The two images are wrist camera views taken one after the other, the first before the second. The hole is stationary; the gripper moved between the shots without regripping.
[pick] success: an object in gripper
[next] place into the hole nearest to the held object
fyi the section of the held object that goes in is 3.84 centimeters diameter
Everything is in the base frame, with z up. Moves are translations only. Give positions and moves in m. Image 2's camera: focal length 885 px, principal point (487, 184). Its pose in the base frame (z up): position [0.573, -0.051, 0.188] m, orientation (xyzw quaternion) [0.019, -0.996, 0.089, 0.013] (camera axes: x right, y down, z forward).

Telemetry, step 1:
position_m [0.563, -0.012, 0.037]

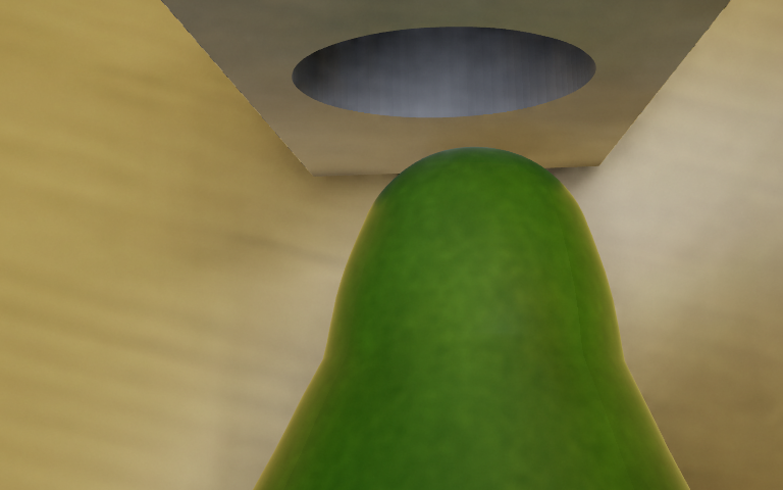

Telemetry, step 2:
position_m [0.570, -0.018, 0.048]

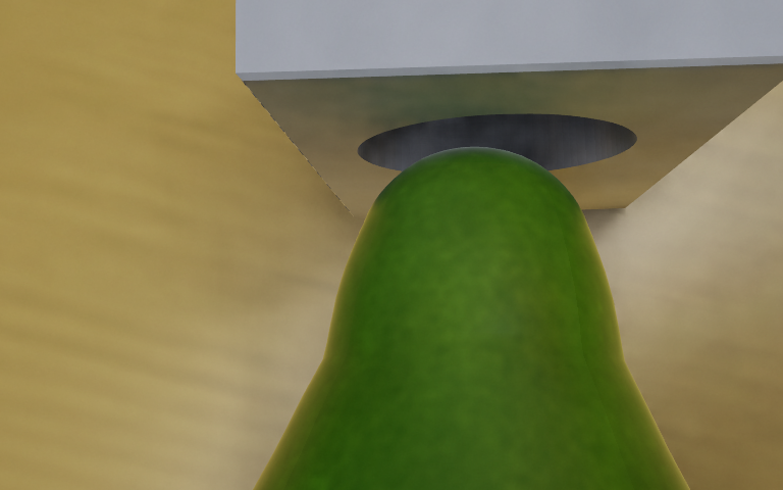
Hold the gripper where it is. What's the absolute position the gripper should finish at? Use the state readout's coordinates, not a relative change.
[0.570, -0.018, 0.048]
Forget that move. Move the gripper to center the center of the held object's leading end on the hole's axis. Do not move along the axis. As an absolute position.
[0.567, -0.018, 0.041]
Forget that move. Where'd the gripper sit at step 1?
[0.563, -0.012, 0.037]
